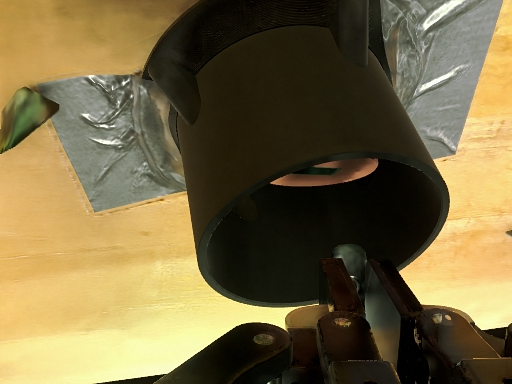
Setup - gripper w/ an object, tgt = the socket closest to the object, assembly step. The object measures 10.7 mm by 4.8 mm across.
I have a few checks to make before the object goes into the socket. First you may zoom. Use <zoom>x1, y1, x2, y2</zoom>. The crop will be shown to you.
<zoom>240, 140, 430, 330</zoom>
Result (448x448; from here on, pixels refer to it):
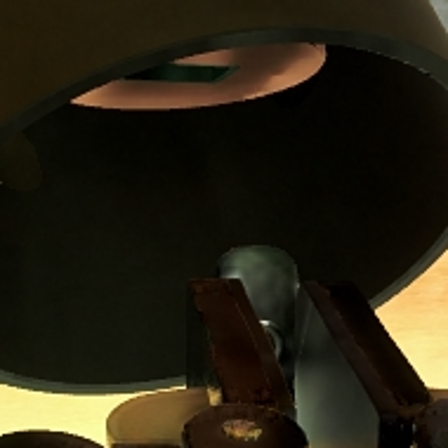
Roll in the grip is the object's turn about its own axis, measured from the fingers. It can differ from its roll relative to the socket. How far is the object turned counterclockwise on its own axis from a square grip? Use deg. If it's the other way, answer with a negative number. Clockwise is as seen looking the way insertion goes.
-0.9
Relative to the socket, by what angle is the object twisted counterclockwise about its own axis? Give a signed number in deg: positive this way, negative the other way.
12.3
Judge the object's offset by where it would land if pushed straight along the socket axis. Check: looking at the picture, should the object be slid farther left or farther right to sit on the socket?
Farther left
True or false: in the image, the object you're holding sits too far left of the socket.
False
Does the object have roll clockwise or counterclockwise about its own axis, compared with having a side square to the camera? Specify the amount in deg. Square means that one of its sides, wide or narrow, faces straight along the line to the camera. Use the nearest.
11.7 degrees clockwise
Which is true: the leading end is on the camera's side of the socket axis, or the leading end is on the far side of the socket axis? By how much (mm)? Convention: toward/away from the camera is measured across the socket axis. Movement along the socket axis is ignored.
4.9 mm to the camera's side
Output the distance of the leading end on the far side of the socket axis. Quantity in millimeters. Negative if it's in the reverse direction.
-4.9
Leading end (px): (253, 247)
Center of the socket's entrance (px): (176, 73)
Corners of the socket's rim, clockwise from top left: (120, 79), (138, 63), (232, 67), (211, 82)
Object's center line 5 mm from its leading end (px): (255, 285)
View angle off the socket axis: 74.4 degrees
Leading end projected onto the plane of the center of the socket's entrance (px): (238, 58)
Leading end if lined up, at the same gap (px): (187, 256)
